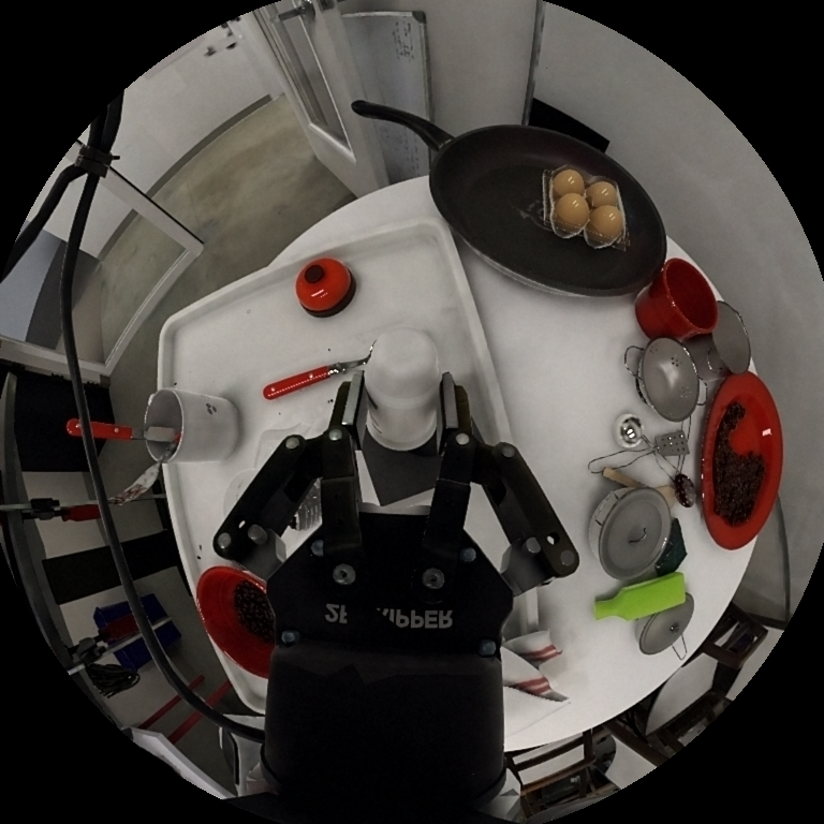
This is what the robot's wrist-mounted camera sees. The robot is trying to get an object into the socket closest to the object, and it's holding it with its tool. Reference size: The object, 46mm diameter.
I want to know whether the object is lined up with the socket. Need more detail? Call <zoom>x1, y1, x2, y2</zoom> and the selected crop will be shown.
<zoom>300, 310, 490, 500</zoom>
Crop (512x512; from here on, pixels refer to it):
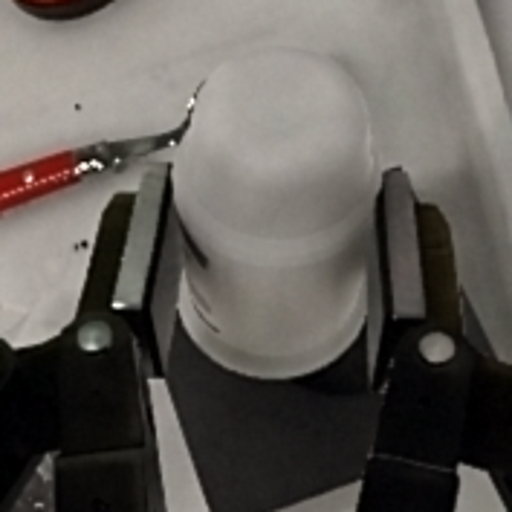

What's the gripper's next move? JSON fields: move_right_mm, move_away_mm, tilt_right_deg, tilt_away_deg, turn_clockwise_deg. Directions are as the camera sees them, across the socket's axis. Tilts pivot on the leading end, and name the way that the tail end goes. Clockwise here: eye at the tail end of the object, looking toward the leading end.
{"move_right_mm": 17.7, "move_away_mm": 7.1, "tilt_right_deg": 0, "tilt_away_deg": -1, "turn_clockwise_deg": 0}
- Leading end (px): (273, 287)
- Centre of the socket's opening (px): (340, 314)
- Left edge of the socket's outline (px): (255, 304)
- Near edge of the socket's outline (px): (332, 395)
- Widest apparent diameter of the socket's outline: 171 px
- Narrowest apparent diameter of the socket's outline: 155 px
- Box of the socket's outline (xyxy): [254, 239, 424, 395]
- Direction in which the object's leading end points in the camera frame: [-0.05, 0.45, 0.89]
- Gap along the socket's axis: 27.3 mm
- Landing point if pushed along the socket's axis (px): (272, 331)
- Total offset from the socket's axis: 19.1 mm
